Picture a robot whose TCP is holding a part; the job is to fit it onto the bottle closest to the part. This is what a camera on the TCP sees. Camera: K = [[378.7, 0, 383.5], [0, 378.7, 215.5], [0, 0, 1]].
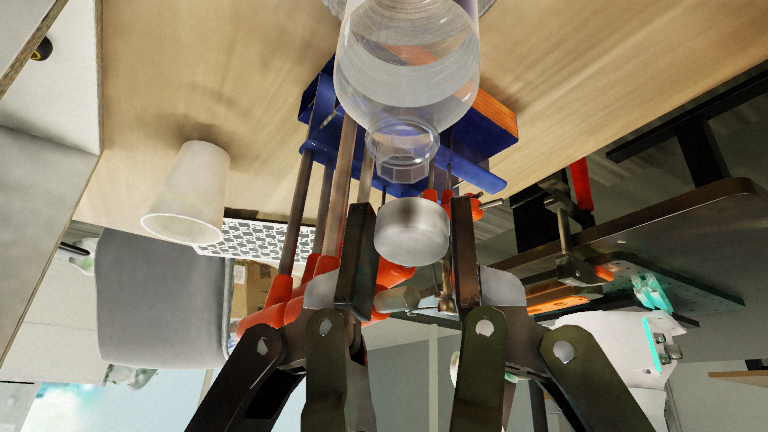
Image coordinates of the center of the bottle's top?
(402,169)
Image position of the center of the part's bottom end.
(412,221)
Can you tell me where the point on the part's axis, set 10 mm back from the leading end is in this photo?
(410,244)
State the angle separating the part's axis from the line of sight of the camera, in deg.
53.5 degrees
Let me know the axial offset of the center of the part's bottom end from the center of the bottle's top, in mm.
22.4 mm
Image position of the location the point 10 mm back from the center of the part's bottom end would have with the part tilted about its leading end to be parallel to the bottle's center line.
(411,246)
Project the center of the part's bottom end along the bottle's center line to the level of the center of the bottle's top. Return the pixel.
(413,169)
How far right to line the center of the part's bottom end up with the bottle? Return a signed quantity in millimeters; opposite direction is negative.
-4.2
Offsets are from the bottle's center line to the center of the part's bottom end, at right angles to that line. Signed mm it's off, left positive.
-4.2 mm
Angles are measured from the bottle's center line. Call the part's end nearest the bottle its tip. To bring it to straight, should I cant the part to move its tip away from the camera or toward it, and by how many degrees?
Tip toward the camera, 10.1°
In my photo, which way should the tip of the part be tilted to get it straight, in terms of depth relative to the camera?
Toward the camera
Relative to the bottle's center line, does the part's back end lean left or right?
left
